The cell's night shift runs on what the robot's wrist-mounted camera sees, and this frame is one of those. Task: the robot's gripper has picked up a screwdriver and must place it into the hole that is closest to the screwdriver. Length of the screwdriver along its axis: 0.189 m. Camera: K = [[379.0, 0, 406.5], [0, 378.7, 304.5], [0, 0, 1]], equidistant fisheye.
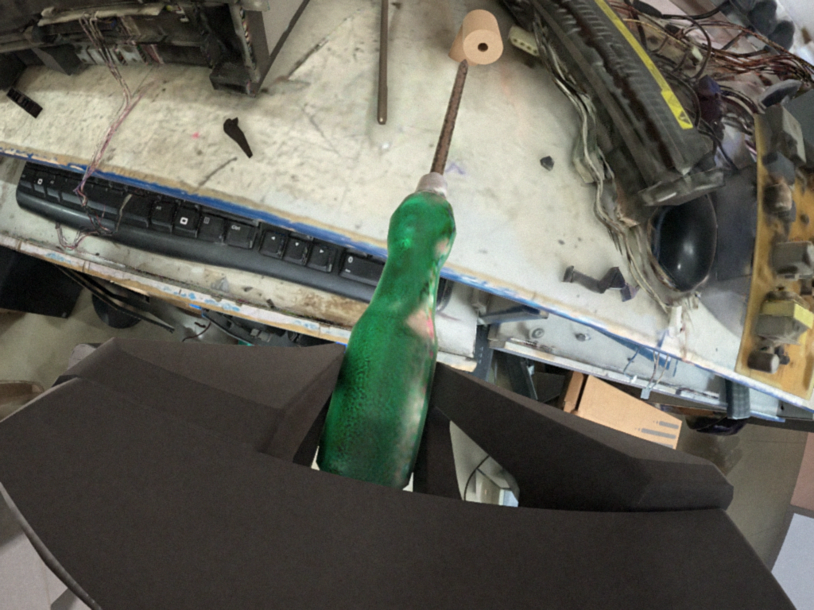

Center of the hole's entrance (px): (482, 47)
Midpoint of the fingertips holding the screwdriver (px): (383, 374)
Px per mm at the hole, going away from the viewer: 1.6
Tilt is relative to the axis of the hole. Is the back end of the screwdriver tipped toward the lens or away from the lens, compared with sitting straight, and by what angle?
Away from the lens, 4°
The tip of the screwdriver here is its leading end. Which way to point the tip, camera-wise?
Away from the camera.
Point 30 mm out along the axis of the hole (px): (485, 67)
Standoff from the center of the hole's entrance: 20 mm
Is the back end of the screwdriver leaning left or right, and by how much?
Left, 6°
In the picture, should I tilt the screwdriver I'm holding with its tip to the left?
Yes
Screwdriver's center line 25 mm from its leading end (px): (459, 83)
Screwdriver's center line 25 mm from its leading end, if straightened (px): (464, 80)
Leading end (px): (465, 60)
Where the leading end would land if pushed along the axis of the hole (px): (465, 47)
